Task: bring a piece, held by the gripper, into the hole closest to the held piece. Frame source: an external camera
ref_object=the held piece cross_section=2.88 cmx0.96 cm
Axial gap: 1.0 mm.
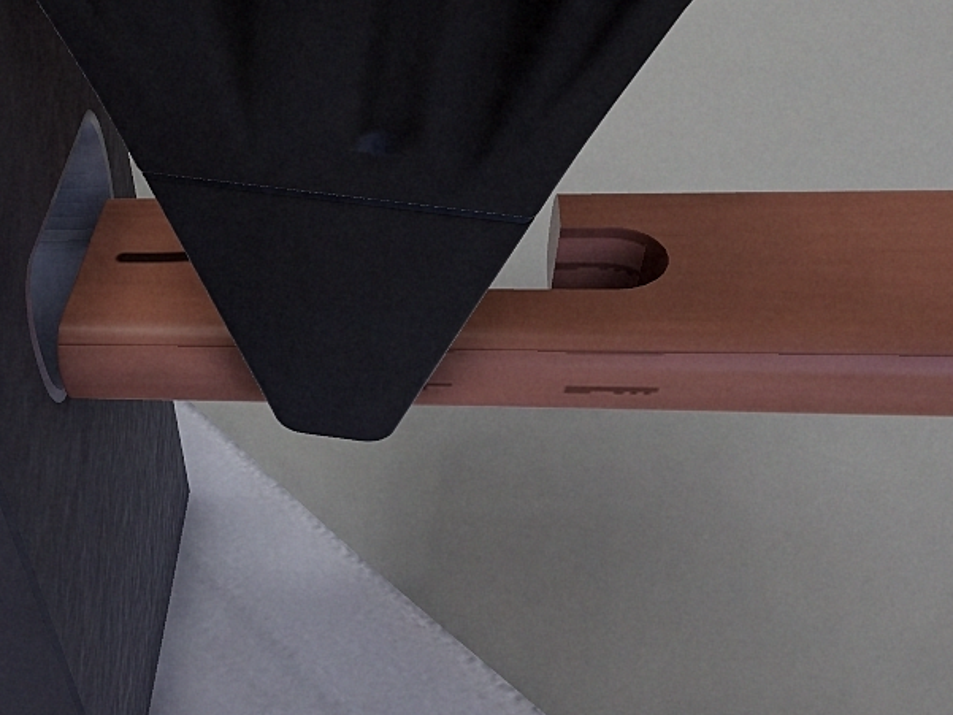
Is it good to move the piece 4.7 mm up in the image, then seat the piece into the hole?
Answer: Yes. It's already straight, so go ahead.

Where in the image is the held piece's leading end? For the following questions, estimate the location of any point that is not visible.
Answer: (92, 294)

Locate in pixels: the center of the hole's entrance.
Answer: (76, 250)

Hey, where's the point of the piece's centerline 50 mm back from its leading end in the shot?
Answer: (558, 296)

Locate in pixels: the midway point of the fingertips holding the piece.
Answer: (339, 314)

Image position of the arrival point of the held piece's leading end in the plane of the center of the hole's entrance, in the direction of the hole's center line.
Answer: (83, 294)

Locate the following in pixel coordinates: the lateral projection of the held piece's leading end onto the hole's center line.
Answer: (84, 250)
